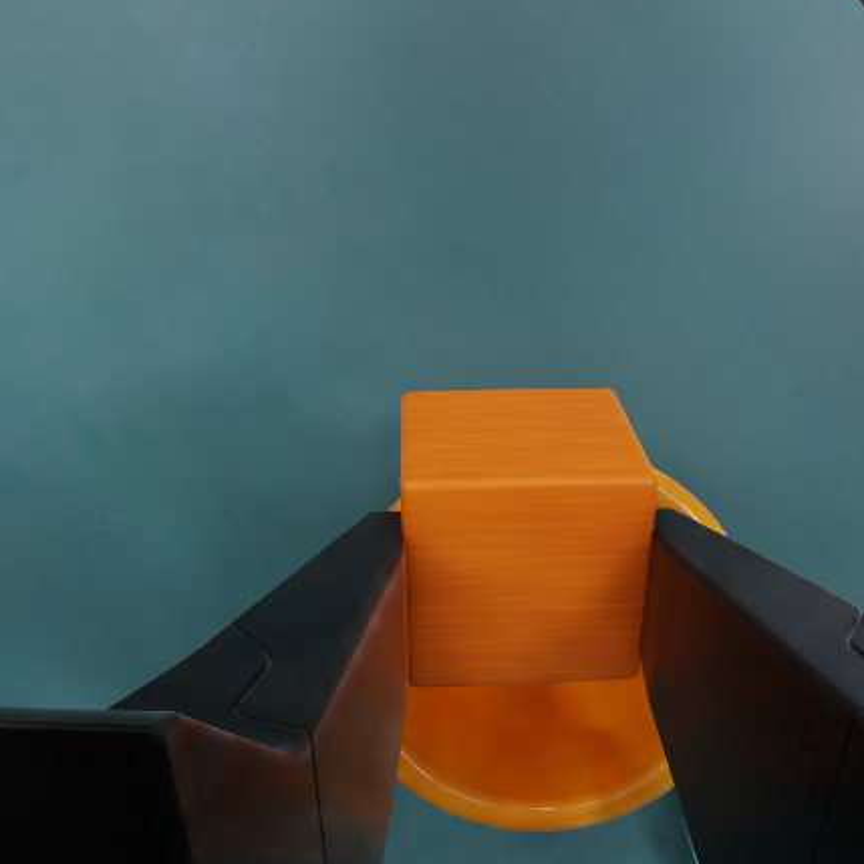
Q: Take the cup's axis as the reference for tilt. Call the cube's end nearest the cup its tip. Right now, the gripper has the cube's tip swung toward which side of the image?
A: Left
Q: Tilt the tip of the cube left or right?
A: Right
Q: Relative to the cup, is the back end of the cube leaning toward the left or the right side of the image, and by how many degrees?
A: Toward the right side, 2 degrees
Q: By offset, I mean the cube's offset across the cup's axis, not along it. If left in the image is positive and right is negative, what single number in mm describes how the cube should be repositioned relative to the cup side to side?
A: -2.2 mm
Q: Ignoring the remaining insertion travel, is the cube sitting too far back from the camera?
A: No.
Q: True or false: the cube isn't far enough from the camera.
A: True
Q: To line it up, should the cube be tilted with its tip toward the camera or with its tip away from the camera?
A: Tilt it 12° with its tip away from the camera.
